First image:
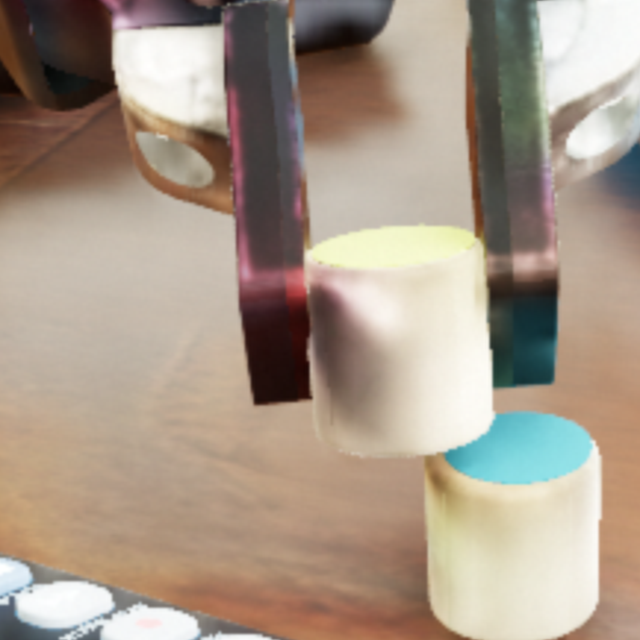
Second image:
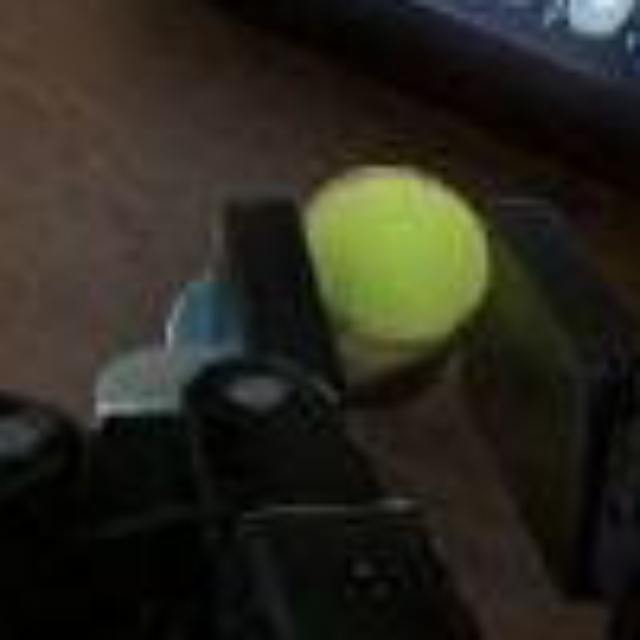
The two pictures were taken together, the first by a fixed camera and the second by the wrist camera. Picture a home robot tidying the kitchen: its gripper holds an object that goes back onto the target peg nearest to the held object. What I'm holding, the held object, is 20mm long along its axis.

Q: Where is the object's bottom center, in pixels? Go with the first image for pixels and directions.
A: (404, 429)
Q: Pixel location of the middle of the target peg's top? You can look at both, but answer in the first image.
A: (510, 449)
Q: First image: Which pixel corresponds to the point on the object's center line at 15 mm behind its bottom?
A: (395, 289)
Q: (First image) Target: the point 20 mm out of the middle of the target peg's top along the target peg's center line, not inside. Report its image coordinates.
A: (508, 269)
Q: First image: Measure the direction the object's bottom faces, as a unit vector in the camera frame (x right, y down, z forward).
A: [0.09, 0.90, 0.42]
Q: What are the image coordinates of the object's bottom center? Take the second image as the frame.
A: (363, 328)
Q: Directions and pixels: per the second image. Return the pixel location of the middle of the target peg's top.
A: (254, 333)
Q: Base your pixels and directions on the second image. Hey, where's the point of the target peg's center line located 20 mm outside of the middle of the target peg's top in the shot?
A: (270, 227)
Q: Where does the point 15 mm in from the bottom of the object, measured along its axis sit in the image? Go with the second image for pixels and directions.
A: (388, 269)
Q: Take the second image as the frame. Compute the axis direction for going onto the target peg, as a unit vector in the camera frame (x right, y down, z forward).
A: [0.00, 0.57, 0.82]
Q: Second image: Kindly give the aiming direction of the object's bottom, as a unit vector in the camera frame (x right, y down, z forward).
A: [-0.02, 0.45, 0.89]
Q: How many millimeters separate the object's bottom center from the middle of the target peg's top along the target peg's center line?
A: 2.5 mm
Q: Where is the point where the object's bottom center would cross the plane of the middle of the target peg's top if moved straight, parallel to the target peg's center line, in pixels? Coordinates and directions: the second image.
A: (360, 340)
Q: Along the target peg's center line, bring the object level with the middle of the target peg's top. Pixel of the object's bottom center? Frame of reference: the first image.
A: (405, 450)
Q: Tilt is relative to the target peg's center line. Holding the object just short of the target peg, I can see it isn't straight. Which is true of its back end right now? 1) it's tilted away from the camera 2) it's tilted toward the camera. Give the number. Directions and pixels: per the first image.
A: 1
